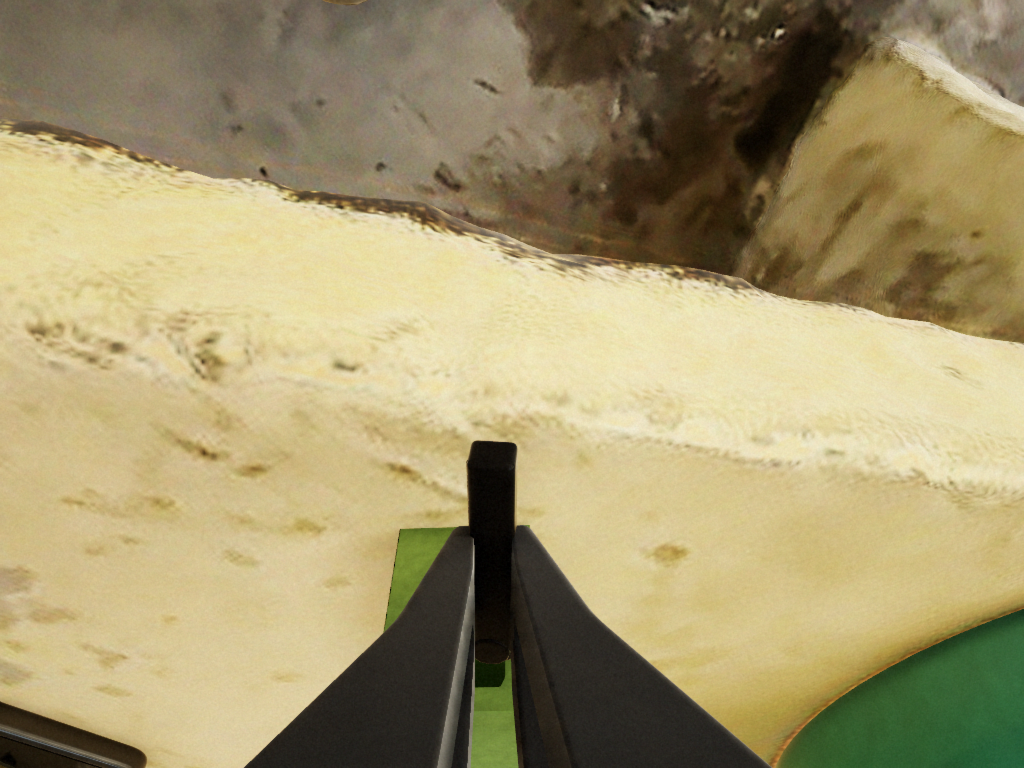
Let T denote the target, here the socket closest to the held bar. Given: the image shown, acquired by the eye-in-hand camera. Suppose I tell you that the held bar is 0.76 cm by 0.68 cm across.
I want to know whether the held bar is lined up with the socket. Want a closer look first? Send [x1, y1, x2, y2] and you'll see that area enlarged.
[380, 488, 660, 768]
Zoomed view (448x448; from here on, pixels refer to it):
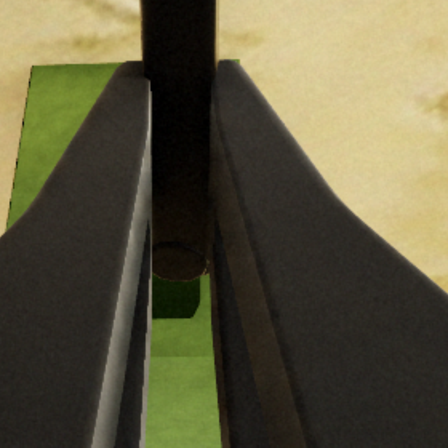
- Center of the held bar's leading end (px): (183, 257)
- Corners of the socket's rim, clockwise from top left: (107, 234), (201, 231), (200, 318), (100, 320)
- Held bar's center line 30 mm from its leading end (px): (181, 71)
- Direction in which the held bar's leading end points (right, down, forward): [-0.01, 0.83, 0.56]
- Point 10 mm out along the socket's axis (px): (145, 233)
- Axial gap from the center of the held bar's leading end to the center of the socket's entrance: 16 mm
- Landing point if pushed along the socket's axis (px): (192, 322)
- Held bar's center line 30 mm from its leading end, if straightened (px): (162, 98)
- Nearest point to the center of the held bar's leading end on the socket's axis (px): (141, 208)
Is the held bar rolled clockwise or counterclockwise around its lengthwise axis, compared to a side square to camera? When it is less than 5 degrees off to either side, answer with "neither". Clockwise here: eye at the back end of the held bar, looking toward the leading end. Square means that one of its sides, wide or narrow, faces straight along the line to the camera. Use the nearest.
Clockwise
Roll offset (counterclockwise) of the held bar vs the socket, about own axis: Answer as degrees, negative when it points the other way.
-5
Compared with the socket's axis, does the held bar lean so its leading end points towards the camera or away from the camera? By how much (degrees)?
Towards, 6 degrees
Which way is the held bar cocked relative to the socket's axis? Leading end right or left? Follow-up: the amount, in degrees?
Left, 4 degrees
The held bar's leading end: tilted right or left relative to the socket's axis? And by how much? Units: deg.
Left, 4 degrees
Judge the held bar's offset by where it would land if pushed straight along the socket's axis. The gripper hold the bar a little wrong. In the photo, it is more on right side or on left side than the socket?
Right side
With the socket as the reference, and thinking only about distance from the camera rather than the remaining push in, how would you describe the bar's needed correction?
Further from the camera
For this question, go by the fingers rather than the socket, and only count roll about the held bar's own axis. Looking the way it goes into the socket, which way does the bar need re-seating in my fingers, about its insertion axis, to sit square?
Counterclockwise
